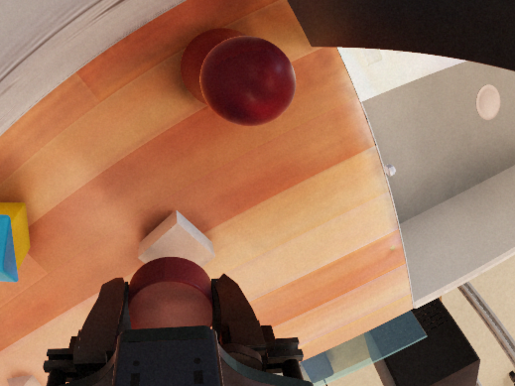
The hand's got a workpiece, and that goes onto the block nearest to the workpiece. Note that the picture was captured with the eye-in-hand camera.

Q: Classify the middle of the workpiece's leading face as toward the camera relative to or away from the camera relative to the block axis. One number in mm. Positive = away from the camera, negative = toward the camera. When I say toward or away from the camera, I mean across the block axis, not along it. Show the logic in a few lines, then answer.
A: Leading end at [170, 292], block at [176, 257]
Gap along the axis ≈ 25.7 mm
Pushed straight on, it lands at [169, 261]
Its miss has a component of 4.4 px away from the camera
Scale that way ≈ 1.57 px/mm
Offset = 4.4 / 1.57 = 2.8 mm
Answer: 2.8
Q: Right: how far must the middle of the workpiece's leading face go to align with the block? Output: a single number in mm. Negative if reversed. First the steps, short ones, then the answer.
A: Leading end at [170, 292], block at [176, 257]
Gap along the axis ≈ 25.7 mm
Pushed straight on, it lands at [169, 261]
Its miss has a component of 7.2 px left
Scale that way ≈ 1.89 px/mm
Offset = 7.2 / 1.89 = 3.8 mm
Answer: 3.8
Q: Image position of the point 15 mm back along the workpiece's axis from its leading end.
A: [170, 312]
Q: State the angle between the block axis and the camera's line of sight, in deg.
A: 33°
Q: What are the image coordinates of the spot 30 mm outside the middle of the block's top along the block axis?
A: [178, 292]
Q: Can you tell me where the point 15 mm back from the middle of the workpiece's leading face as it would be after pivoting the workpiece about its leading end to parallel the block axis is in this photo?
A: [171, 313]
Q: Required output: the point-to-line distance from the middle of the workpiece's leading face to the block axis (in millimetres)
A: 4.7 mm
